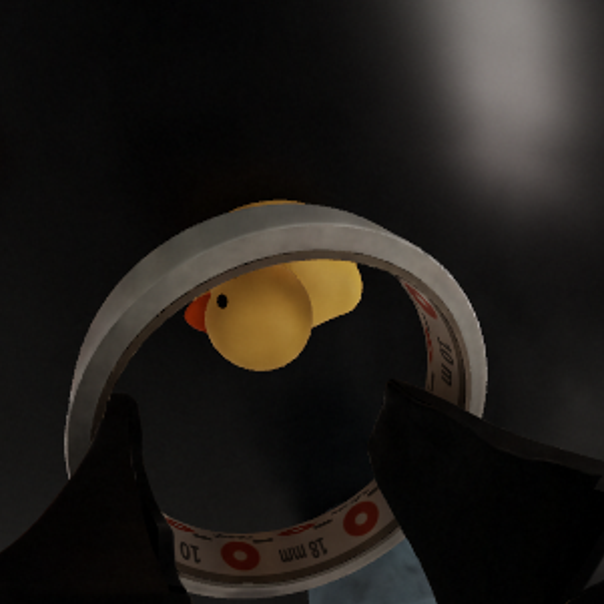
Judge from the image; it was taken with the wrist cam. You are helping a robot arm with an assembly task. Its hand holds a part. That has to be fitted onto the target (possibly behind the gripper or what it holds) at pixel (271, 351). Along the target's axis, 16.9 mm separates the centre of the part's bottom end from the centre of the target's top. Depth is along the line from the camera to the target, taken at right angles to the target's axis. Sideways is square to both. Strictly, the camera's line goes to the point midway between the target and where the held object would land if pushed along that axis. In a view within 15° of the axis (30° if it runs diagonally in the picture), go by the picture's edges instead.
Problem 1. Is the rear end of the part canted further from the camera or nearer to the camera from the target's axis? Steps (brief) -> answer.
If it were straight, the part would be seen about 49° from end-on
It's seen about 34° from end-on
Its rear end leans 49 - 34 = 15° nearer to the camera, so its leading end points further from the camera
=> nearer
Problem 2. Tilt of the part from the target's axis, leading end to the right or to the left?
left
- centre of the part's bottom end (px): (273, 404)
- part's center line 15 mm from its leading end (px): (291, 442)
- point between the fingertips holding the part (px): (264, 423)
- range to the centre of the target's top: 14.1 cm
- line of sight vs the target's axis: 44°
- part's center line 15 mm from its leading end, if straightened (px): (289, 457)
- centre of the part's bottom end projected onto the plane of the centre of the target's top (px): (258, 354)
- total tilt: 16°
